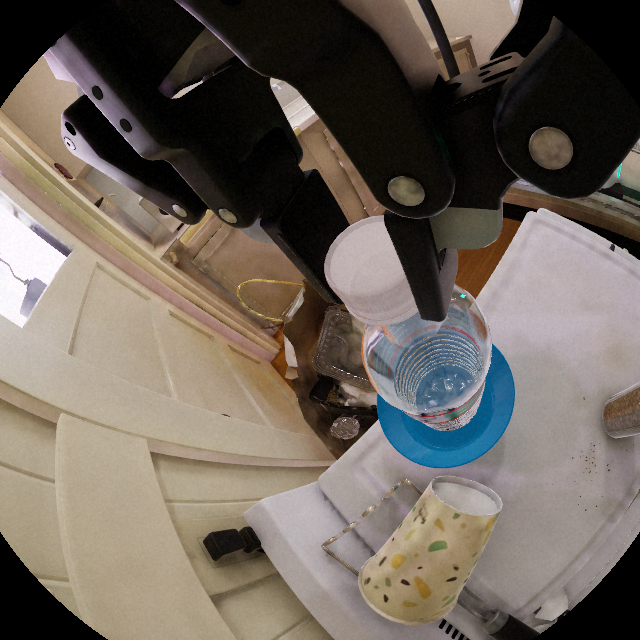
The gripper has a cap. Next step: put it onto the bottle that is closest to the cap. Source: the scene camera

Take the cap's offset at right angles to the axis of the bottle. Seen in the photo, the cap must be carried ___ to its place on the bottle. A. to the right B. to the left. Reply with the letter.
A
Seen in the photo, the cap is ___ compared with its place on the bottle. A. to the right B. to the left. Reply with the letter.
B
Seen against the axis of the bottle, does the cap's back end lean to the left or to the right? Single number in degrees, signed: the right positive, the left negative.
-1
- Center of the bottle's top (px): (402, 291)
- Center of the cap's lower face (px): (386, 281)
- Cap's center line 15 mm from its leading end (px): (368, 250)
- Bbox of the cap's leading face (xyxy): [343, 244, 434, 326]
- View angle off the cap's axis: 37°
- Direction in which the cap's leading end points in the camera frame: [0.50, 0.41, 0.77]
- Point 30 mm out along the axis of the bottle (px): (369, 222)
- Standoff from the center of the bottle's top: 6.9 mm
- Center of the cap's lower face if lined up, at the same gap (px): (396, 278)
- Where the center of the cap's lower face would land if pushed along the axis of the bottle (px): (393, 293)
